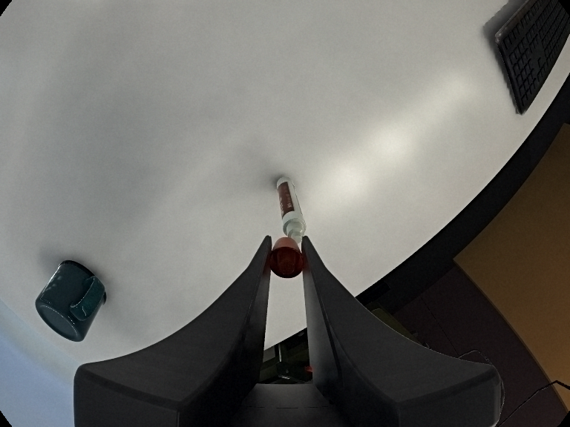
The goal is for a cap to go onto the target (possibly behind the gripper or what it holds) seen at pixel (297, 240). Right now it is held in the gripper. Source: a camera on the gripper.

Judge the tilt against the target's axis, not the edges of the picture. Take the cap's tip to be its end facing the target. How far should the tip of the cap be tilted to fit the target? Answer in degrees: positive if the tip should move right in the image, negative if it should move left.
-6.9°
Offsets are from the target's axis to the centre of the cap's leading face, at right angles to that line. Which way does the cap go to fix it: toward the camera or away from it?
Away from the camera, 6.5 mm.
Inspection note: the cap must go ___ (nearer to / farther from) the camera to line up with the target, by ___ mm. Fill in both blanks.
Farther from, 6.5 mm
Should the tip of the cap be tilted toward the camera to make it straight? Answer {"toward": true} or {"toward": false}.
{"toward": true}
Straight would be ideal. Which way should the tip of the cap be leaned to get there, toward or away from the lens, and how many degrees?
Toward the lens, 14.8°
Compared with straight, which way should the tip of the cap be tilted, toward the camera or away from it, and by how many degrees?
Toward the camera, 14.8°
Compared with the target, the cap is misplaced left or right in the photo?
Left
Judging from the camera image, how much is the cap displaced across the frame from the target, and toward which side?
7.9 mm toward the left
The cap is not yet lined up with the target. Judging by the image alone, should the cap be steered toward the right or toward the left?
Toward the right
